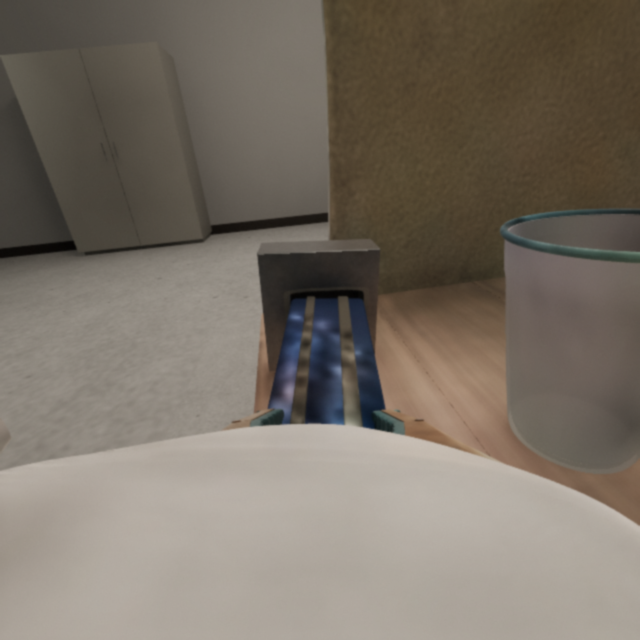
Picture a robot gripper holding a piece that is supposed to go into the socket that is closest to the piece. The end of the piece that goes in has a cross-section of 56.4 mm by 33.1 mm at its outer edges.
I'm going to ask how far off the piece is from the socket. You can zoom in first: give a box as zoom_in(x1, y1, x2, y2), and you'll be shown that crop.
zoom_in(220, 240, 430, 450)
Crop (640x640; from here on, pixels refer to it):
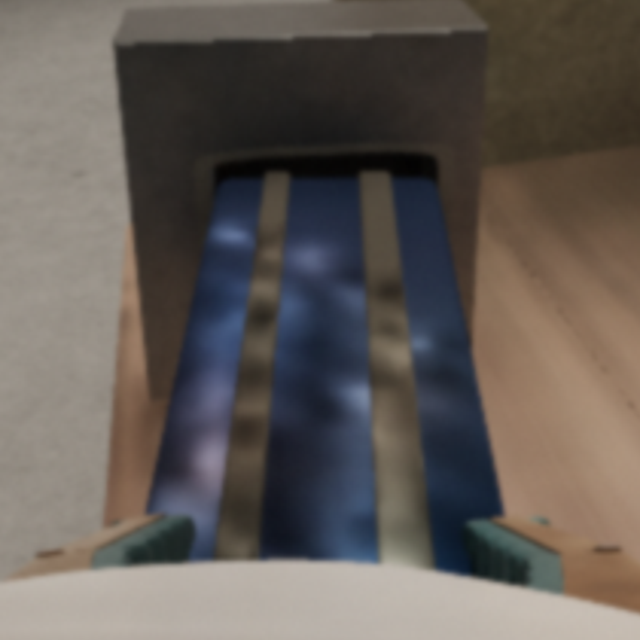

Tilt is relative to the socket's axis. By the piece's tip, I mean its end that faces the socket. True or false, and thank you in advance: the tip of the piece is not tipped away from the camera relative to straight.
True

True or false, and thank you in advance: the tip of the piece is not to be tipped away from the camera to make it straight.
False

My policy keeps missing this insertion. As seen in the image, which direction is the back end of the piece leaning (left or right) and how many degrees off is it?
Left, 6 degrees

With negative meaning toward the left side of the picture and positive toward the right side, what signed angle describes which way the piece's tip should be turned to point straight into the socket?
-6°
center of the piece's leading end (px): (327, 226)
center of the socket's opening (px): (326, 218)
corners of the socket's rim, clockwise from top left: (209, 159), (438, 149), (434, 274), (218, 285)
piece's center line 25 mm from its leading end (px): (326, 275)
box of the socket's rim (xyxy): [209, 149, 438, 285]
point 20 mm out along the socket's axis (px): (333, 250)
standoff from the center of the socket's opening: 4.7 mm
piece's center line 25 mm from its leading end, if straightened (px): (336, 268)
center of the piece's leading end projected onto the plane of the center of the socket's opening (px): (325, 219)
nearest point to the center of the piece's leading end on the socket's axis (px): (327, 226)
